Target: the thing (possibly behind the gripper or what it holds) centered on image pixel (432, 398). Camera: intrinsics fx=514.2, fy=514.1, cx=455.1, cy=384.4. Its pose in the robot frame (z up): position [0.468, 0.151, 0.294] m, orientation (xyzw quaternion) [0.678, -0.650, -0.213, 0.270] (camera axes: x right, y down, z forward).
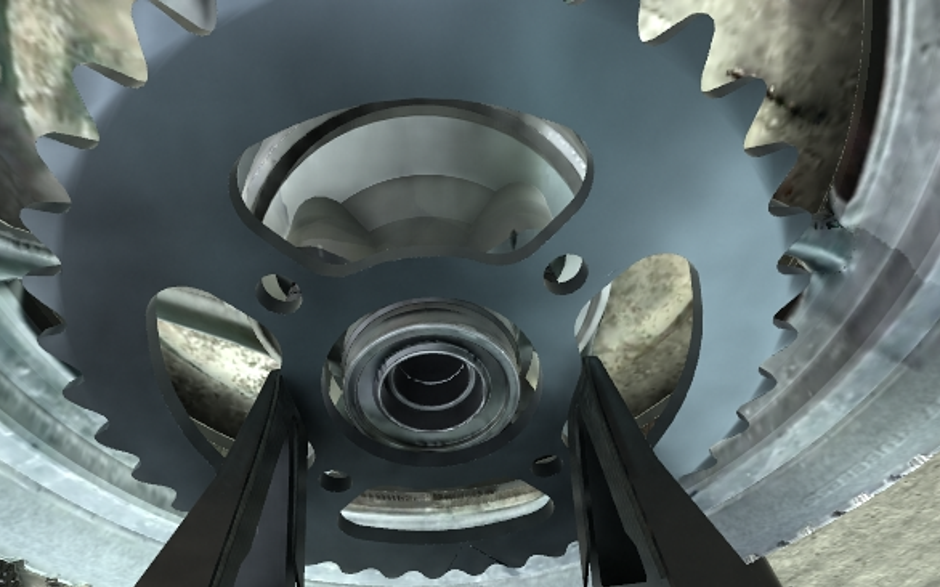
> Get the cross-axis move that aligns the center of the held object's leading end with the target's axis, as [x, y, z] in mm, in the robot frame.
[-14.4, -0.7, 0.0]
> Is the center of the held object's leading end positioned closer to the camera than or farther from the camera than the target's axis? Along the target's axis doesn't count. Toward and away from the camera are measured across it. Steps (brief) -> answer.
Leading end at (433, 379), target at (432, 398)
Gap along the axis ≈ 8.6 mm
Pushed straight on, it lands at (432, 361)
Its miss has a component of 37.1 px closer to the camera
Scale that way ≈ 2.57 px/mm
Offset = 37.1 / 2.57 = 14.4 mm
Final answer: closer
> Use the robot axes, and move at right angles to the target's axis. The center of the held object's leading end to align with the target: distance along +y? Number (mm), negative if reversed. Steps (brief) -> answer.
Move right ≈ -0.3 mm, along [0.07, -1.00, 0.00]
Move farther from the camera ≈ 14.4 mm, along [-1.00, -0.07, 0.00]
y: -0.3 × -1.0 + 14.4 × -0.07 = -0.7 mm
Final answer: -0.7
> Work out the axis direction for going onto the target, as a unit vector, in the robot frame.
[0.00, 0.00, -1.00]
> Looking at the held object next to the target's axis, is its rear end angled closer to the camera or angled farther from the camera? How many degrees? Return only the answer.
1 degree closer
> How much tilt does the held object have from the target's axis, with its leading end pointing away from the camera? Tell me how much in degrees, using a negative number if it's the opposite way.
+1
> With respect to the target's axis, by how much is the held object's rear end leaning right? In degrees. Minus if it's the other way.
-1
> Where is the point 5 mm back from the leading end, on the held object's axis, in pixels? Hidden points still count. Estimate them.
(433, 391)
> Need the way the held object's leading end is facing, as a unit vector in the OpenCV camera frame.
[-0.05, -0.64, 0.77]
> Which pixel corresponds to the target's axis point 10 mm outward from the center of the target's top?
(433, 420)
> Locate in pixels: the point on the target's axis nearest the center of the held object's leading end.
(433, 417)
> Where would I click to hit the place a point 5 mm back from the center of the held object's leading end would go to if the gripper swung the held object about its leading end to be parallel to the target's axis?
(433, 391)
